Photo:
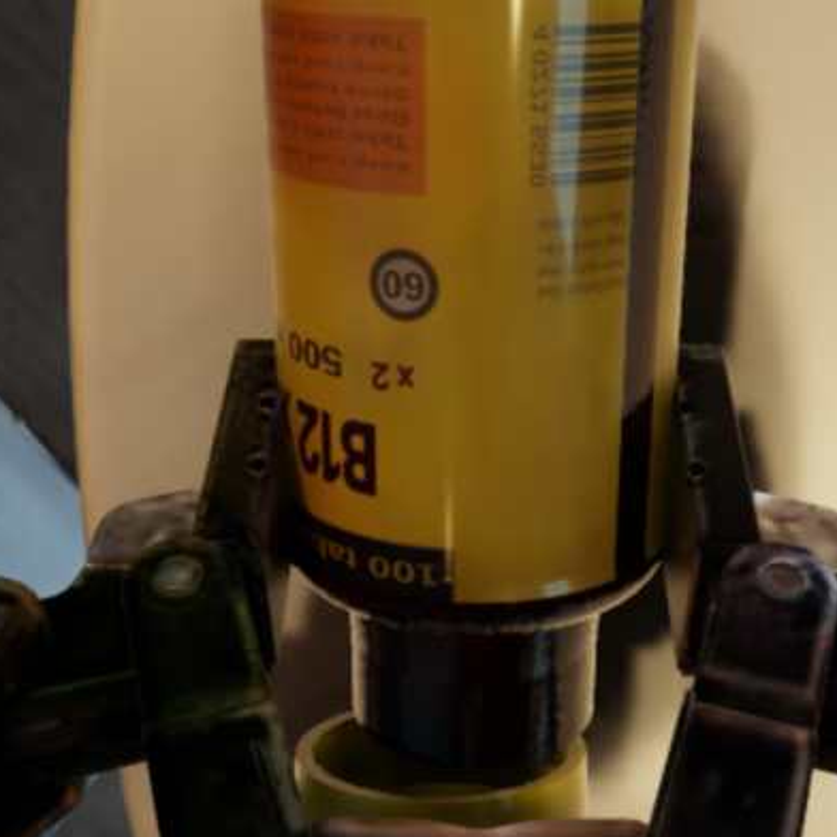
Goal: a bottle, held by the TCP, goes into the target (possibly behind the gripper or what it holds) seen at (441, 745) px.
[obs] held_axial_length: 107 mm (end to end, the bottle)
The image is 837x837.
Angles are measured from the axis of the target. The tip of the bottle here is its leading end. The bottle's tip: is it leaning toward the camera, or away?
away
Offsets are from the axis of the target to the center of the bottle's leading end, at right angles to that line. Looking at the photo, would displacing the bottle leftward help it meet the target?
Yes
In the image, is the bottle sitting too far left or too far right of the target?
Right
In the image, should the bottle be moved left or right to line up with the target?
Left
